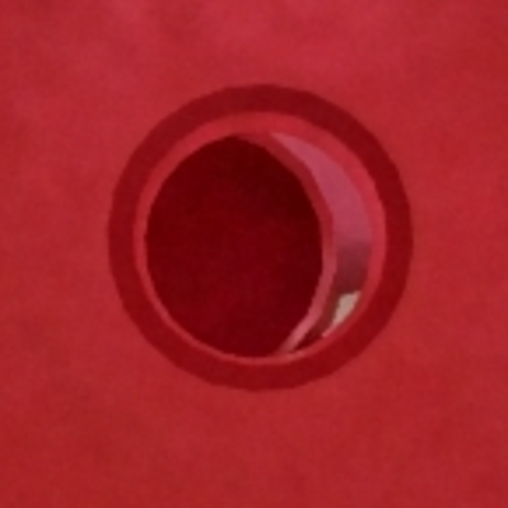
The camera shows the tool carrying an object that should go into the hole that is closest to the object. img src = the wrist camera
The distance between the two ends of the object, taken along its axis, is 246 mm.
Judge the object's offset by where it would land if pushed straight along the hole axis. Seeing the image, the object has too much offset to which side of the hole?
The right
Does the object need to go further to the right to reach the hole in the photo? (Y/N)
N
